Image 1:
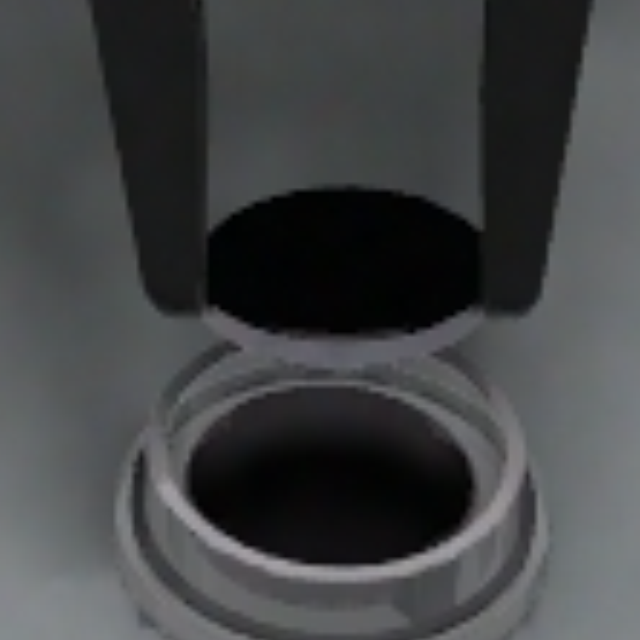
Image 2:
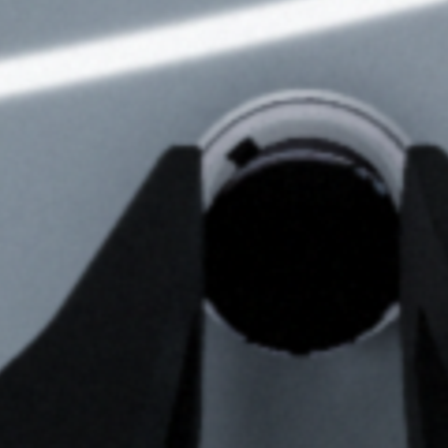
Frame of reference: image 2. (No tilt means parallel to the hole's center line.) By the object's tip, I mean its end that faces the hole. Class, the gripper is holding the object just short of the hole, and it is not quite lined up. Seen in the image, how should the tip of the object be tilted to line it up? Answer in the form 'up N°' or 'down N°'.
down 12°
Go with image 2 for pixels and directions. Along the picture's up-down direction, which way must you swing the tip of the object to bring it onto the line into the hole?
Downward
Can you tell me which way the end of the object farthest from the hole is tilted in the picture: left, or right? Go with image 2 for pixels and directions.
Right
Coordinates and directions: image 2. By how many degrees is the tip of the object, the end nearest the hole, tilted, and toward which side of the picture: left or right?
3° to the left
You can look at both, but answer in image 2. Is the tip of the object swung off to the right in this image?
No.
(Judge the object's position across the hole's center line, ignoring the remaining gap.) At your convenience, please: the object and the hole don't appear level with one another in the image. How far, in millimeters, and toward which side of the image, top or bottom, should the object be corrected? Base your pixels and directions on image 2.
Toward the top, 2.4 mm
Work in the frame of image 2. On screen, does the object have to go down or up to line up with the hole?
Up
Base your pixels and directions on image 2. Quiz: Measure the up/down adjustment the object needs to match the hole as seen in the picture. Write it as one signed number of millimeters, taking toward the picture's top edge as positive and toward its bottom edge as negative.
+2.4 mm
